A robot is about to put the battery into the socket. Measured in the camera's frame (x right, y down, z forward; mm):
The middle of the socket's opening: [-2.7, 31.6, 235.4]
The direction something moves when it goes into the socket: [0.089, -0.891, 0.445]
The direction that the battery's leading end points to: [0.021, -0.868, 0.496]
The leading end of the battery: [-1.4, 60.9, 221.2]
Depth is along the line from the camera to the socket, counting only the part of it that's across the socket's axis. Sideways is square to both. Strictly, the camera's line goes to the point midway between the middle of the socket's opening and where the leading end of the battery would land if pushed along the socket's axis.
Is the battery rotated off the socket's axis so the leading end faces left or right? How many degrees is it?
left, 4°
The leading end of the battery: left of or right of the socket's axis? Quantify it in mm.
right, 4.2 mm
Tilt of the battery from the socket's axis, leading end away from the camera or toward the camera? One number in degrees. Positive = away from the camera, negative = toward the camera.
3
